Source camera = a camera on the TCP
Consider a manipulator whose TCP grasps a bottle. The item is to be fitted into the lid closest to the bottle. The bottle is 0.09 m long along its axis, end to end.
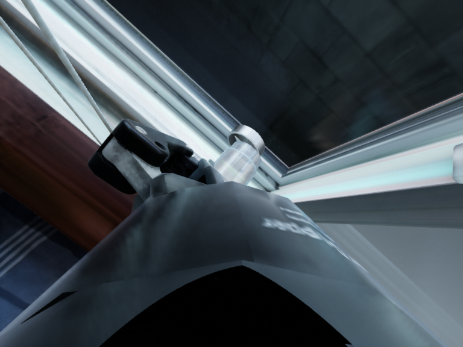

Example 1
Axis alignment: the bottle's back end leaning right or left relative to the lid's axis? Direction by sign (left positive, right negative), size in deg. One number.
0
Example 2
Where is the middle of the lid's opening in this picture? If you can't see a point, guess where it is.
(242, 147)
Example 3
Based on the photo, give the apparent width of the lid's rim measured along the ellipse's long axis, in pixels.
35 px
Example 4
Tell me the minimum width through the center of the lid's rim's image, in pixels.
17 px
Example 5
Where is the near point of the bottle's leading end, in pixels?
(253, 147)
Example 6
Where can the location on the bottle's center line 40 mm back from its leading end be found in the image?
(225, 179)
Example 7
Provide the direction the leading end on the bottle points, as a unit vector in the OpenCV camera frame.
[0.59, -0.72, 0.35]
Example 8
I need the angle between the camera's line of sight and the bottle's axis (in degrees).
61°
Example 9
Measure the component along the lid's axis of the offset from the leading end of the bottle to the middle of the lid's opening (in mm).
3 mm
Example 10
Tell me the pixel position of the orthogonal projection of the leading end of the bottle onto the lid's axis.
(241, 149)
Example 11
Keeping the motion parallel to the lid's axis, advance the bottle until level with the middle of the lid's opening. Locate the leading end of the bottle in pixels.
(248, 152)
